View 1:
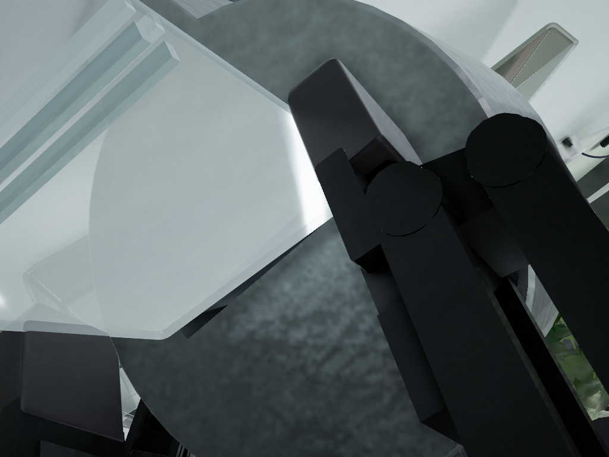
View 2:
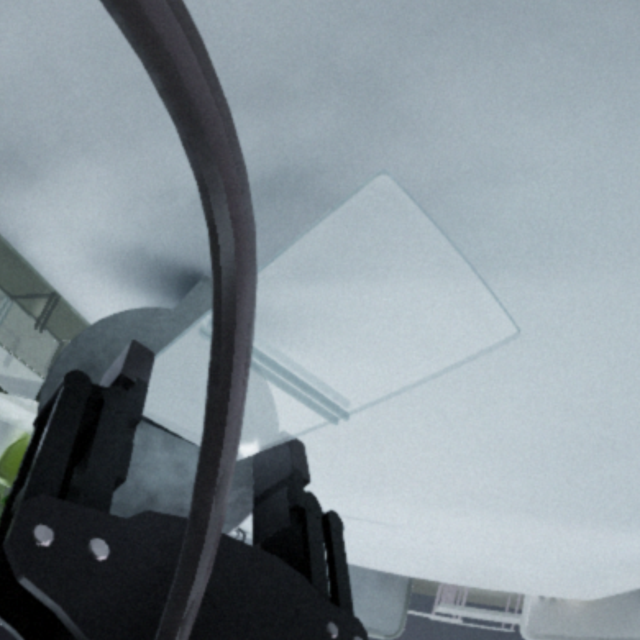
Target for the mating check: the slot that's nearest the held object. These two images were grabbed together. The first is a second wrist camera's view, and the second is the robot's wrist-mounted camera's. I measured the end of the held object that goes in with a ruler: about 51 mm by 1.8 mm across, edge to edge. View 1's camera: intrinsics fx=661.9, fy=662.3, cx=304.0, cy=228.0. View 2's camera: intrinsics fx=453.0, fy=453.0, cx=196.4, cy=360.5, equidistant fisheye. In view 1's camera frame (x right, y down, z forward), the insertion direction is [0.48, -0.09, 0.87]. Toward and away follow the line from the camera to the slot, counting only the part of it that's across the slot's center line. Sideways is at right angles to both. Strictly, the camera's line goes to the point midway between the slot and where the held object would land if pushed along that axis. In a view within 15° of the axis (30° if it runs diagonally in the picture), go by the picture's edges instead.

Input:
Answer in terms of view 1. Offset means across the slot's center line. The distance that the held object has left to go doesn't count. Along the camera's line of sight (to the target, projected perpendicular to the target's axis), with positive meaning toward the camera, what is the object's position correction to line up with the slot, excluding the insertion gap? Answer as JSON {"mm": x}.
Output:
{"mm": -2}

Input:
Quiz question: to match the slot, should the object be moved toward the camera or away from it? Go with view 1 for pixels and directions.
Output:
Away from it

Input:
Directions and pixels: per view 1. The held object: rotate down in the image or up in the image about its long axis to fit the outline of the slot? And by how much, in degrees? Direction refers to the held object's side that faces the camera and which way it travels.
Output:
0.9 deg up

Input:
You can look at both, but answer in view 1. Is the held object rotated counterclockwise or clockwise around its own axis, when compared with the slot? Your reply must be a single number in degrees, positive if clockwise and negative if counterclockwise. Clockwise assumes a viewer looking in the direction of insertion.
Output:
0.9

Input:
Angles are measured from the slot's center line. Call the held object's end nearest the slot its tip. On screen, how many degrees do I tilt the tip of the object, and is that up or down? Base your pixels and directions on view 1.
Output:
15.2°, up

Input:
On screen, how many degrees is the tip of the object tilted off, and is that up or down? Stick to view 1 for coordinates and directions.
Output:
15.2°, down

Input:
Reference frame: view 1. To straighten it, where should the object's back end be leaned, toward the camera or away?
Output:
It should be leaned away from the camera.

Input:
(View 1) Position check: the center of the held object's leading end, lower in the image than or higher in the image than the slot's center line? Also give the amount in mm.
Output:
1 mm lower

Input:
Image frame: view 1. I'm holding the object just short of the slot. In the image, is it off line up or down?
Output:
down
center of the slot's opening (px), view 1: (269, 254)
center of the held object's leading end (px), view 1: (266, 260)
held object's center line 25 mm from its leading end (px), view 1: (174, 235)
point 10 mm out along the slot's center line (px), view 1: (238, 262)
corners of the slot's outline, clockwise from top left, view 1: (175, 322), (369, 152), (383, 172), (186, 340)
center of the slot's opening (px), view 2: (167, 425)
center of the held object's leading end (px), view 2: (173, 430)
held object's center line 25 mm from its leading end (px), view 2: (214, 408)
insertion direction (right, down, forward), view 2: [-0.33, 0.29, 0.90]
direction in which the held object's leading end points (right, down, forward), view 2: [-0.54, 0.39, 0.75]
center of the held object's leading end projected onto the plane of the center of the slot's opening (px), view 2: (169, 432)
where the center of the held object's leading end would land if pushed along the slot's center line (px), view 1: (281, 256)
